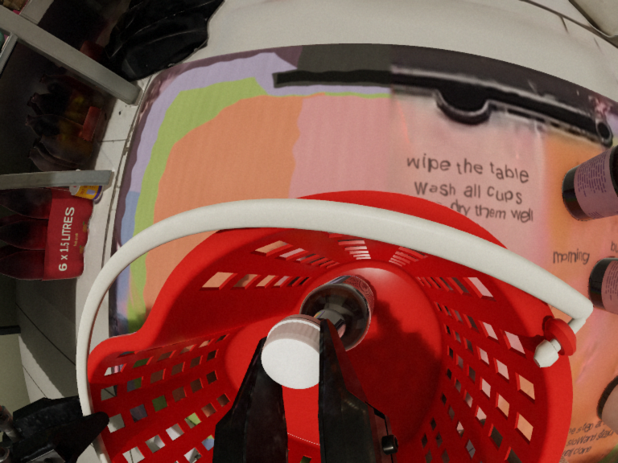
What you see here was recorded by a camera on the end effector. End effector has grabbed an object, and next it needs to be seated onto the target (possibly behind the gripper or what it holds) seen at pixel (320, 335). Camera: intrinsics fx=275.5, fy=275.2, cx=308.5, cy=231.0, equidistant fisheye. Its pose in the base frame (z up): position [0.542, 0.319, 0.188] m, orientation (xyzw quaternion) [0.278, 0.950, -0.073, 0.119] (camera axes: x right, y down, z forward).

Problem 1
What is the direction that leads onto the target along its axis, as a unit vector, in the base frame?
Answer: [0.00, 0.00, -1.00]
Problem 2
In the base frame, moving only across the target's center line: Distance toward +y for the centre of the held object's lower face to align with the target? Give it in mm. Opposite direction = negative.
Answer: 3
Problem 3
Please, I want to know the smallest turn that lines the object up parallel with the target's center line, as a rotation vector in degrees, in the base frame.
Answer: [15, -5, 0]
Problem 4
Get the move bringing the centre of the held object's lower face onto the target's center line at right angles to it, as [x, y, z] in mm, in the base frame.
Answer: [-1.3, 3.5, 0.0]
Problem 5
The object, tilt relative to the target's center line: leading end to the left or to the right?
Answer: Left
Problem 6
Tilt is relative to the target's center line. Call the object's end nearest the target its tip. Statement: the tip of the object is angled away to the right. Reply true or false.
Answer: false
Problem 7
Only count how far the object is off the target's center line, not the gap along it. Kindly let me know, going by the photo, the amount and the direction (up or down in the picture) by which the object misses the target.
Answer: Up, 2 mm
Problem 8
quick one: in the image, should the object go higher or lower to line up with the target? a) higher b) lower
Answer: b
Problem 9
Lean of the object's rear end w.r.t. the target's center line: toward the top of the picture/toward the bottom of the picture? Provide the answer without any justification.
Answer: Down
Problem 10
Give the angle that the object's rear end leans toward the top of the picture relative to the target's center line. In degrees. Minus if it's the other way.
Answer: -15
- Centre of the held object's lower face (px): (303, 339)
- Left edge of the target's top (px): (302, 333)
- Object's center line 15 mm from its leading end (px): (292, 365)
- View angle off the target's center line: 22 deg
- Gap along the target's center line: 14 mm
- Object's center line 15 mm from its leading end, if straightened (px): (288, 354)
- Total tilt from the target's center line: 16 deg
